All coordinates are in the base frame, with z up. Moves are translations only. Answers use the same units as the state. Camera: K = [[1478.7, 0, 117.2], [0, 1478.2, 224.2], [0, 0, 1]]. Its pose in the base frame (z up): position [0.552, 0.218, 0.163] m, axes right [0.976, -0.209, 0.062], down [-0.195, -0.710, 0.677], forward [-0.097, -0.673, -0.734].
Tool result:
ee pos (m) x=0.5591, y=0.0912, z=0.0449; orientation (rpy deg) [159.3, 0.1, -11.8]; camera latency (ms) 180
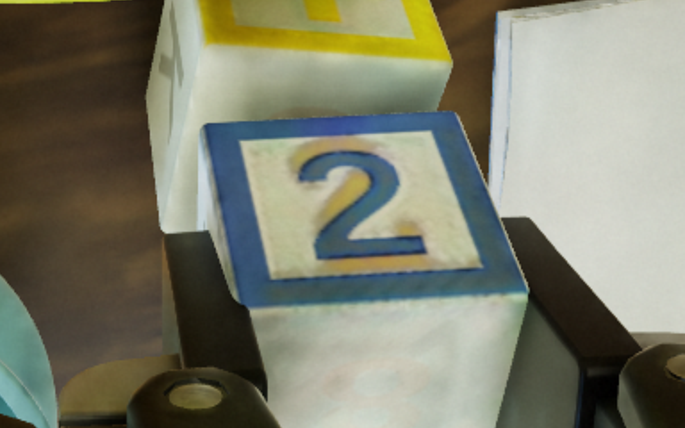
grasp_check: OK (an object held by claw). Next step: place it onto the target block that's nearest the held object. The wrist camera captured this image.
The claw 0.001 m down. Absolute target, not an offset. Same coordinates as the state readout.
x=0.5591, y=0.0912, z=0.0439
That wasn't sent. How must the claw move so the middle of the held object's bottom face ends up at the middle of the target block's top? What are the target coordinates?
x=0.5583, y=0.0982, z=0.0421
